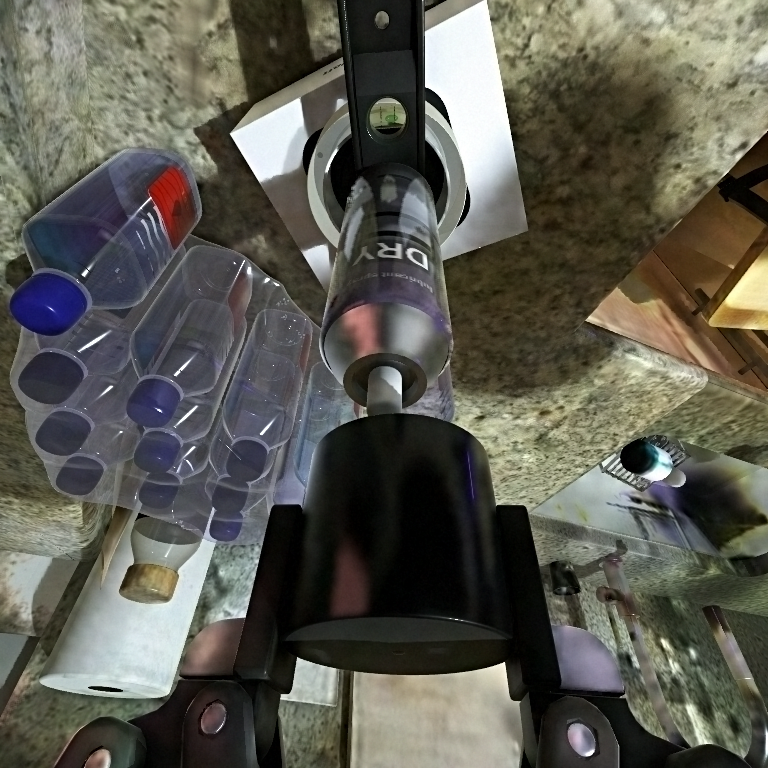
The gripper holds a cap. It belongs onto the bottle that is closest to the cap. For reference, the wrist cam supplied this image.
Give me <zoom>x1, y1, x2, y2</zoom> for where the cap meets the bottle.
<zoom>230, 320, 540, 630</zoom>
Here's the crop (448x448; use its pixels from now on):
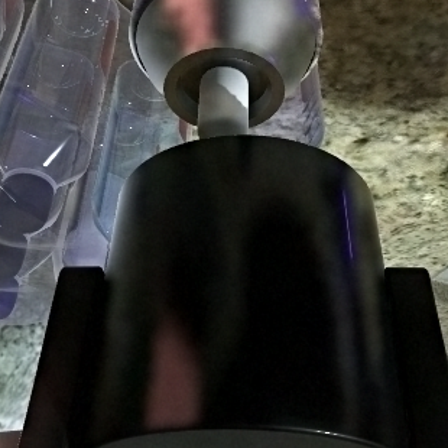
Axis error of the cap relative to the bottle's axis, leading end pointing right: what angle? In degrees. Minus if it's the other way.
0
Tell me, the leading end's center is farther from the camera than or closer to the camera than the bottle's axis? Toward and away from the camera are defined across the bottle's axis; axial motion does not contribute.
Closer
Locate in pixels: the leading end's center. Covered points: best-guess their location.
(244, 216)
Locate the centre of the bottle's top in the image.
(223, 136)
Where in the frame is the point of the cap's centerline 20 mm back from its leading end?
(244, 310)
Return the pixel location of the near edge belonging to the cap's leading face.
(247, 133)
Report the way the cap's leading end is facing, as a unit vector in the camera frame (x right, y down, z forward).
[0.03, -0.72, 0.70]
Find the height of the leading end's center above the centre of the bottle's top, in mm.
22.2
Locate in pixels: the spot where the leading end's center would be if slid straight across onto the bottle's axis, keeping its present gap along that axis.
(220, 219)
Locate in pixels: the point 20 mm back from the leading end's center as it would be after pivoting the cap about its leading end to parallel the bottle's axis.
(245, 311)
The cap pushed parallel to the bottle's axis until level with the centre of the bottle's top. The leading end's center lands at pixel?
(244, 132)
